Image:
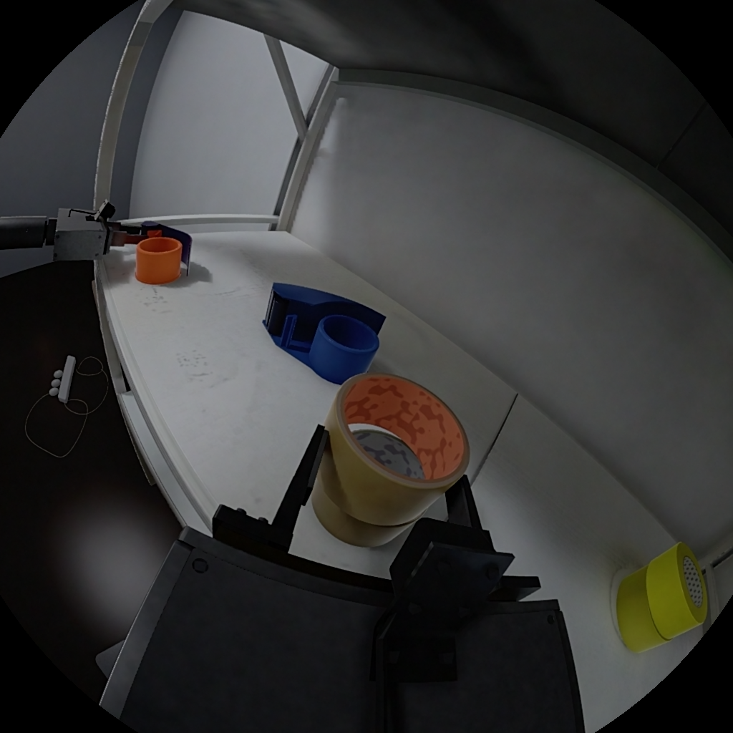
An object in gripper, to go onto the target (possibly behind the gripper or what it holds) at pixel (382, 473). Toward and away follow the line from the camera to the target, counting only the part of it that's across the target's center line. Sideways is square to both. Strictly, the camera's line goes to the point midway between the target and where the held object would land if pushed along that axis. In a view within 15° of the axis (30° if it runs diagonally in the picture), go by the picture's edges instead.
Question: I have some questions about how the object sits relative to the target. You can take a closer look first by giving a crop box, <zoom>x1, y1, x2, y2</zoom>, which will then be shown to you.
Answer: <zoom>250, 350, 470, 570</zoom>
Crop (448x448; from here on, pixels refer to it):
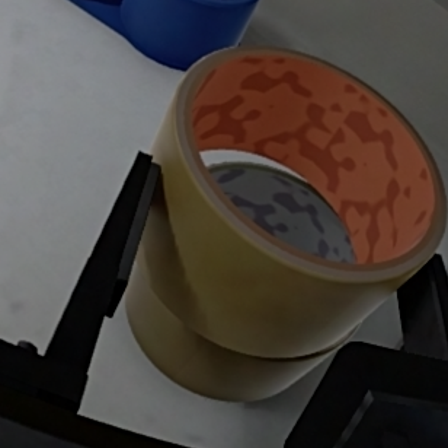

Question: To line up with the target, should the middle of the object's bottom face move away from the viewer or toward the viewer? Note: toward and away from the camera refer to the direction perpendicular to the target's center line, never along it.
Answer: Away

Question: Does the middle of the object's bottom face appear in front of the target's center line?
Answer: Yes

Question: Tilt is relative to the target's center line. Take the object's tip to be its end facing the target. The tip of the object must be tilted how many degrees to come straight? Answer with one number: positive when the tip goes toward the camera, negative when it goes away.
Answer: -2°

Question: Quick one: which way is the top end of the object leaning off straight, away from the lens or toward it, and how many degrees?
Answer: Away from the lens, 2°

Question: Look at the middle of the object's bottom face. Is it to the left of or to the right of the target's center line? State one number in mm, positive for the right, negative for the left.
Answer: -6.8

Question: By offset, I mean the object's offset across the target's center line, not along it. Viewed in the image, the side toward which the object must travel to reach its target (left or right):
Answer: Right
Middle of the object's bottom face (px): (255, 237)
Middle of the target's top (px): (269, 251)
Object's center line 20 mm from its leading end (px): (281, 203)
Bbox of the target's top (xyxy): [154, 159, 373, 361]
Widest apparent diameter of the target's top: 234 px
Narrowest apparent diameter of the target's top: 183 px
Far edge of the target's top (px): (317, 186)
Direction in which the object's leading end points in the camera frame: [-0.37, 0.75, 0.54]
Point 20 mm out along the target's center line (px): (293, 222)
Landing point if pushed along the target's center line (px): (239, 259)
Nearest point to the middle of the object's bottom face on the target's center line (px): (286, 230)
